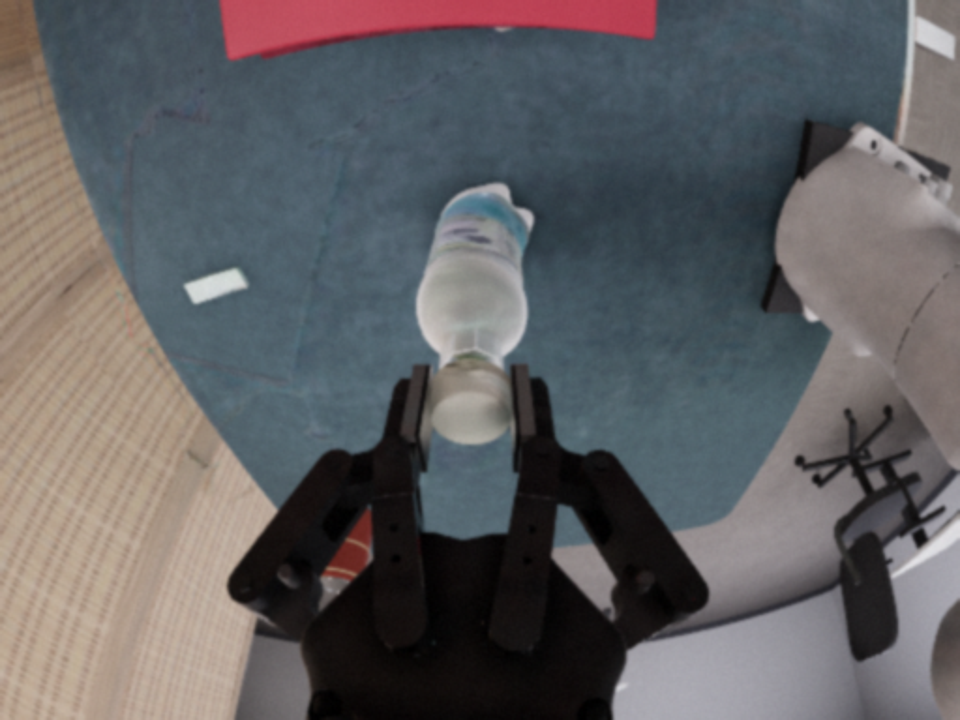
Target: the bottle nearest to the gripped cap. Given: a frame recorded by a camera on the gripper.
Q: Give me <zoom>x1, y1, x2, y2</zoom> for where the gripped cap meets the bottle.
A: <zoom>410, 280, 600, 470</zoom>
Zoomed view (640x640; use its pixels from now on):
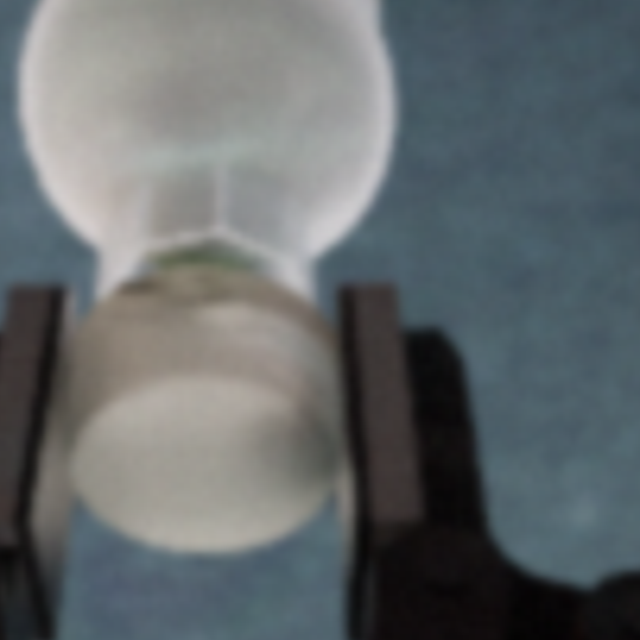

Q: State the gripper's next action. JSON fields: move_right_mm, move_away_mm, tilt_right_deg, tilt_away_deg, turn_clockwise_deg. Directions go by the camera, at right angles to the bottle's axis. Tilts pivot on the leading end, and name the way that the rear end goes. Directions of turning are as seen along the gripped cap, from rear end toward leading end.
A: {"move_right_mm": -0.1, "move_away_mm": -1.9, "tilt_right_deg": 0, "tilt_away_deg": -1, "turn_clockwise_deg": 0}
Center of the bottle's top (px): (207, 309)
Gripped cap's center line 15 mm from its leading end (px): (201, 460)
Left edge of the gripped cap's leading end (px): (72, 358)
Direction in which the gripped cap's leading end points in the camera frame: [0.02, -0.66, 0.75]
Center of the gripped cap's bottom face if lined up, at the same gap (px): (205, 353)
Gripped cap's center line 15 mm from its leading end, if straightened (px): (202, 459)
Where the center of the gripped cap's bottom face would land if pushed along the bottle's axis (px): (208, 321)
